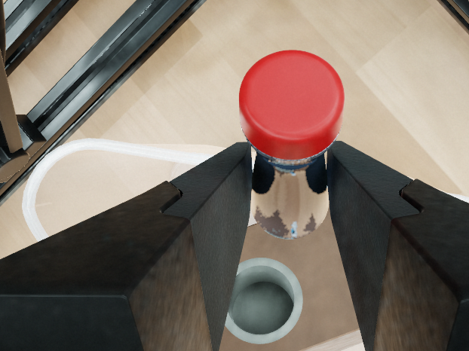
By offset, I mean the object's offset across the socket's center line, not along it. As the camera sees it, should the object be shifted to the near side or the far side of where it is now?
the near side

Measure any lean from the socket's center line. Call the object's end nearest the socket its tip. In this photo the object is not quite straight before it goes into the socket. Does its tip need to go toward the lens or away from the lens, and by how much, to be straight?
Toward the lens, 9°

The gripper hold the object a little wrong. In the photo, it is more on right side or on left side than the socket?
Right side

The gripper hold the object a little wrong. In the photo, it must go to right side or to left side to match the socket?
Left side

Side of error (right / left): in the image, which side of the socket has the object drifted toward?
Right
